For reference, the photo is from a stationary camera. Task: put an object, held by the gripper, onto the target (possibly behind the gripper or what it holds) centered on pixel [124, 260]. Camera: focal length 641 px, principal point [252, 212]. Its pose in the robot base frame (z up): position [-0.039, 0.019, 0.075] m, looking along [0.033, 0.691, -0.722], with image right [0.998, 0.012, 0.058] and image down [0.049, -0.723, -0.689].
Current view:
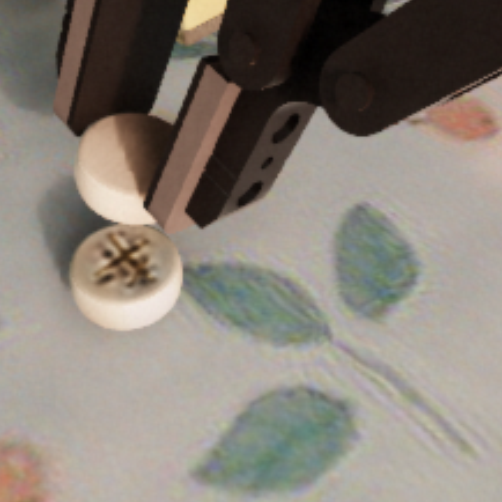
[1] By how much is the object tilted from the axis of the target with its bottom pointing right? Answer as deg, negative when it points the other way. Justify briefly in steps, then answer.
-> Bottom at [133, 182]
10 mm back along its center line: [137, 151]
If it were straight, that would be at [129, 147]
The difference has a component of 7.6 px right
At about 4.98 px/mm, that's 7.6 / 4.98 = 1.5 mm
Its top leans asin(1.5 / 10) = 9° that way, so its bottom points left
=> -9
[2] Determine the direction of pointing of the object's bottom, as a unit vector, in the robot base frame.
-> [-0.18, 0.08, -0.98]
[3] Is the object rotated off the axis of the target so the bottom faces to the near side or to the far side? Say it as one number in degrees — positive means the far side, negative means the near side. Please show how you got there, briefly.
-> Bottom at [133, 182]
10 mm back along its center line: [137, 151]
If it were straight, that would be at [129, 147]
The difference has a component of 3.8 px to the near side
At about 3.22 px/mm, that's 3.8 / 3.22 = 1.2 mm
Its top leans asin(1.2 / 10) = 7° that way, so its bottom points to the far side
=> 7
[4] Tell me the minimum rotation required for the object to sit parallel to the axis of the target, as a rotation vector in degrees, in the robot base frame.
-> [-5, -10, 0]
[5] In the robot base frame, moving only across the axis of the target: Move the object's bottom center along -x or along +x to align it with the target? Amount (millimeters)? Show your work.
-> Move right ≈ -3.8 mm, along [0.97, 0.23, 0.00]
Move to the far side ≈ -9.9 mm, along [-0.23, 0.97, 0.00]
x: -3.8 × 0.97 + -9.9 × -0.23 = -1.4 mm
=> -x, 1.4 mm
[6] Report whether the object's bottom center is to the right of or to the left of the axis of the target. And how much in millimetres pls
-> right, 3.8 mm
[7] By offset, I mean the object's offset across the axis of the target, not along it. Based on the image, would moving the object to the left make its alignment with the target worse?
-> No
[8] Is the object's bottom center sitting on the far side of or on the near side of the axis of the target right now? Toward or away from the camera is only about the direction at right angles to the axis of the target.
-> far side
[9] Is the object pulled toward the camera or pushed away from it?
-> pushed
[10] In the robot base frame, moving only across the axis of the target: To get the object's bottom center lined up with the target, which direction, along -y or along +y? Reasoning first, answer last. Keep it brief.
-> Move right ≈ -3.8 mm, along [0.97, 0.23, 0.00]
Move to the far side ≈ -9.9 mm, along [-0.23, 0.97, 0.00]
y: -3.8 × 0.23 + -9.9 × 0.97 = -10.5 mm
=> -y
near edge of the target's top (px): [129, 304]
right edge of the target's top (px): [179, 253]
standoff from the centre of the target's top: 13.5 mm
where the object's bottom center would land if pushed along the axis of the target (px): [137, 225]
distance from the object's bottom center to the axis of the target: 10.6 mm
